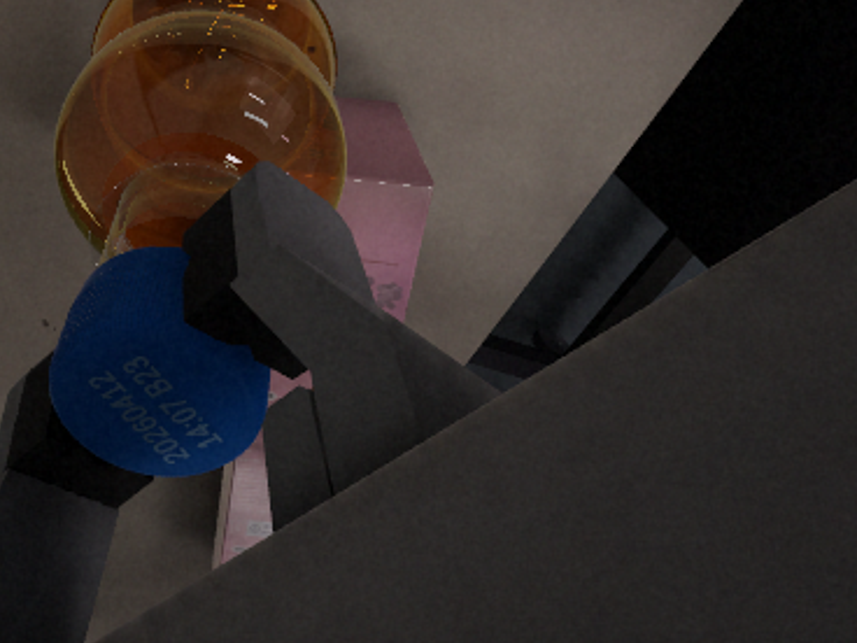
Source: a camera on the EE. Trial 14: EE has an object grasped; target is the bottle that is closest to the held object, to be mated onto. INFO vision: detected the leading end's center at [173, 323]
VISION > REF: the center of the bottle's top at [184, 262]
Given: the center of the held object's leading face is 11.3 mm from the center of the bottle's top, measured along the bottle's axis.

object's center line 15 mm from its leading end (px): [152, 413]
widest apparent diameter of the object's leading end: 196 px
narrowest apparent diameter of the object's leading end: 149 px
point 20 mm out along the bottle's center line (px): [169, 362]
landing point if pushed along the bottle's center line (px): [181, 271]
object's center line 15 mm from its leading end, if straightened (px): [159, 414]
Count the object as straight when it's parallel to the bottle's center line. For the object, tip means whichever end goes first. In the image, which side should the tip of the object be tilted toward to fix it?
Left
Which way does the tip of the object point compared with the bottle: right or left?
Right
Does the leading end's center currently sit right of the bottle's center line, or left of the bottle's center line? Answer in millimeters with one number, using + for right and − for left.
0
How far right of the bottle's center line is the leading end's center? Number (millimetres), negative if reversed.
0
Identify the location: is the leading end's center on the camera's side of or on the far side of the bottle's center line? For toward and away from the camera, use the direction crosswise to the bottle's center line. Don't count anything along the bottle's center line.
far side
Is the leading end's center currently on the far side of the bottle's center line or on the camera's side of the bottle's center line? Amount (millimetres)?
far side, 2 mm
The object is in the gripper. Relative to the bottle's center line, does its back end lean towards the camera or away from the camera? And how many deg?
away, 1°
